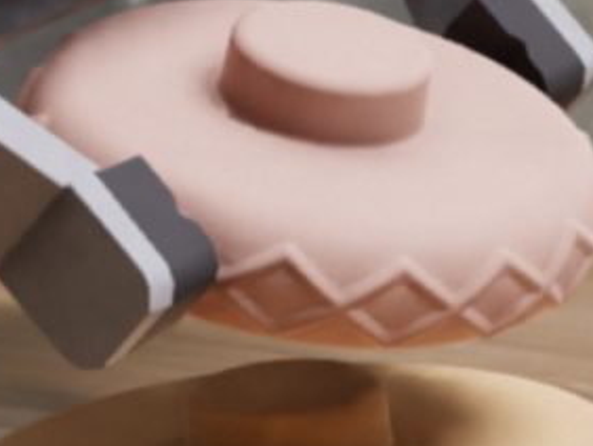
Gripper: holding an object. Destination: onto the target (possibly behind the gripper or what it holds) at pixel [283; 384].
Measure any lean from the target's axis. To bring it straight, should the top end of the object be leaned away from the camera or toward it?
Lean it 12 degrees away from the camera.
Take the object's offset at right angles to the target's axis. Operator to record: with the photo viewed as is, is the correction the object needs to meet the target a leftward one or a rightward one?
Leftward
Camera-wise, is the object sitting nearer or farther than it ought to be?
farther
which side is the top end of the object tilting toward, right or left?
right
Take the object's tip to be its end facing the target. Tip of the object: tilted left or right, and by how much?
Left by 14°
